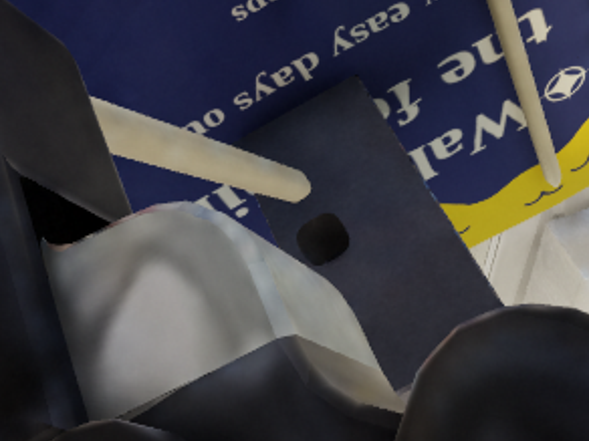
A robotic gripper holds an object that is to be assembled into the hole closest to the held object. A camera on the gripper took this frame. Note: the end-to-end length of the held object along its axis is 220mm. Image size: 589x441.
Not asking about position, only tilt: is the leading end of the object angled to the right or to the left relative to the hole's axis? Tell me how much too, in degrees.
left, 1 degree

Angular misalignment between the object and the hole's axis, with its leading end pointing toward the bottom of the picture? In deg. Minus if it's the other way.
-23

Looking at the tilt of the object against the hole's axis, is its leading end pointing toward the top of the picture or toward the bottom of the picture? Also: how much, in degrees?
up, 23 degrees
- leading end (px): (296, 186)
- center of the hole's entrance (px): (322, 239)
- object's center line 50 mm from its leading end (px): (211, 159)
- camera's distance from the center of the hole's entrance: 20.8 cm
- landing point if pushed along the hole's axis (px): (327, 232)
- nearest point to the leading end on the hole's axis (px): (290, 192)
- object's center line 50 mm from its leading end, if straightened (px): (192, 35)
